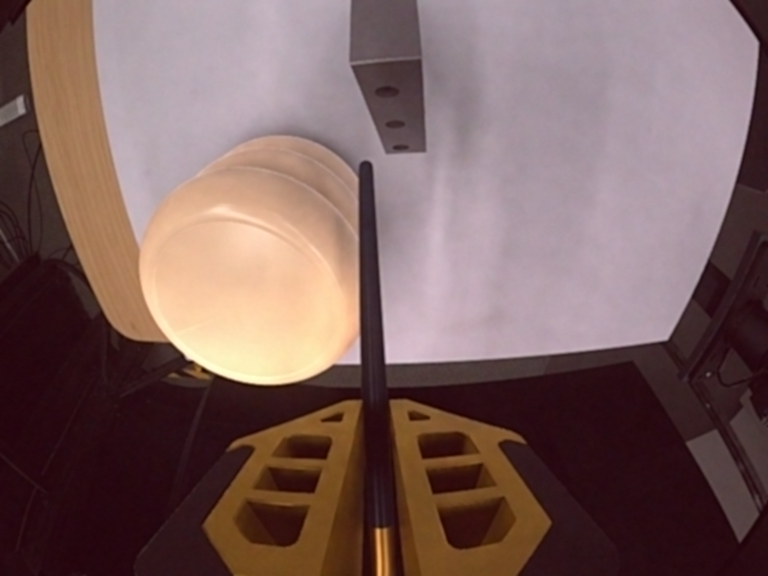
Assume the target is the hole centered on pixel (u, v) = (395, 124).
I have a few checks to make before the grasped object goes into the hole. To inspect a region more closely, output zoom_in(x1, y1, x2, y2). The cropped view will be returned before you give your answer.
zoom_in(260, 90, 450, 280)
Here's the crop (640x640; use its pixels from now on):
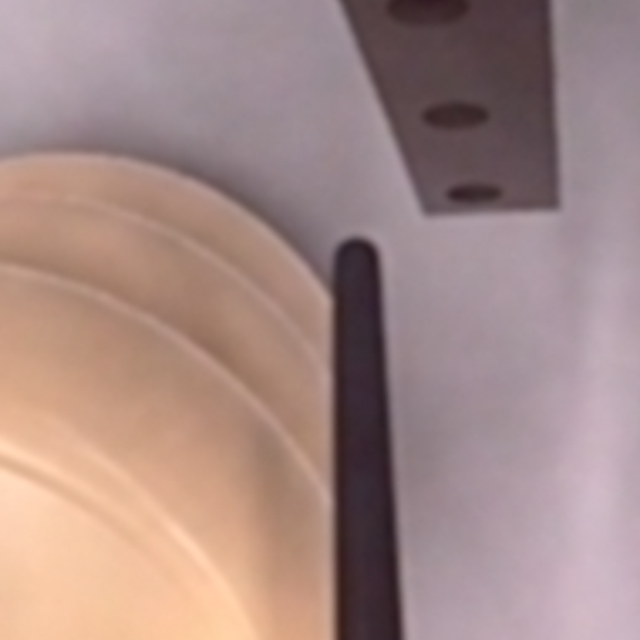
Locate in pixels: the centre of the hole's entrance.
(455,116)
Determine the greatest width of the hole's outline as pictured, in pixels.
68
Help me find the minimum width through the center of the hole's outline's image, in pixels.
28
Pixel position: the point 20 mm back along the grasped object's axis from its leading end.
(362,450)
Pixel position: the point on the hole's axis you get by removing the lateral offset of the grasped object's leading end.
(459,247)
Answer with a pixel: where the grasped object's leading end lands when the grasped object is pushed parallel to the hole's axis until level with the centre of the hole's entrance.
(354,106)
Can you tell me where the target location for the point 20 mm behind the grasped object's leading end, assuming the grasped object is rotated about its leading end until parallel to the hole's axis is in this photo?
(359,458)
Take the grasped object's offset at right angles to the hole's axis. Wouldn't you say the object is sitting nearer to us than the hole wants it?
Yes
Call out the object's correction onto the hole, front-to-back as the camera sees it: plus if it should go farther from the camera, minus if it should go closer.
+2.8 mm
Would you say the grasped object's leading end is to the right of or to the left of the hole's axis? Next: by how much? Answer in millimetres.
9.3 mm left
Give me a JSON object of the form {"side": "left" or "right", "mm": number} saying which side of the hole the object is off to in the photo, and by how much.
{"side": "left", "mm": 9.3}
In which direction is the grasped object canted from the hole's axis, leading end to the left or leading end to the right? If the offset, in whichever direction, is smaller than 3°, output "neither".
neither
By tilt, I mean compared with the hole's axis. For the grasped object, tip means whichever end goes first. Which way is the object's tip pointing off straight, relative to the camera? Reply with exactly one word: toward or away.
away
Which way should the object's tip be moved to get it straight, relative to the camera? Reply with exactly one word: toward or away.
toward
